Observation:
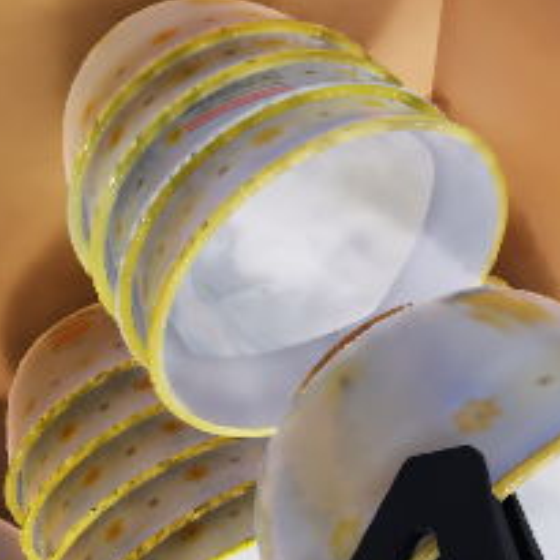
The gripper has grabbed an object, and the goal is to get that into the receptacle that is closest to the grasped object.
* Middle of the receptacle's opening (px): (349, 296)
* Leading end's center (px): (385, 387)
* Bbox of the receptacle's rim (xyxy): [164, 131, 499, 429]
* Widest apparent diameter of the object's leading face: 230 px
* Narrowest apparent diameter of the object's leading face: 120 px
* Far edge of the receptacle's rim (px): (403, 369)
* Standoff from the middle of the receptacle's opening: 34.1 mm
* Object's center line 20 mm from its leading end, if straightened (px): (427, 441)
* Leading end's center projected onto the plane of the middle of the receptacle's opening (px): (322, 305)
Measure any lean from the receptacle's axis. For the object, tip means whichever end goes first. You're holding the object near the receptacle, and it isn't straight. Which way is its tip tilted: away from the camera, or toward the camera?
away
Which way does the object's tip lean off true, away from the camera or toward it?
Away
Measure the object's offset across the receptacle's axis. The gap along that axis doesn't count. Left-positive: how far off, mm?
7.8 mm
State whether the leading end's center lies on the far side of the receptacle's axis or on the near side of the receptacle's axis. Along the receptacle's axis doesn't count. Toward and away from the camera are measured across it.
Near side
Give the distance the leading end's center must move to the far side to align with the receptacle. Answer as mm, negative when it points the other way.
+5.1
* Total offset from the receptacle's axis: 9.4 mm
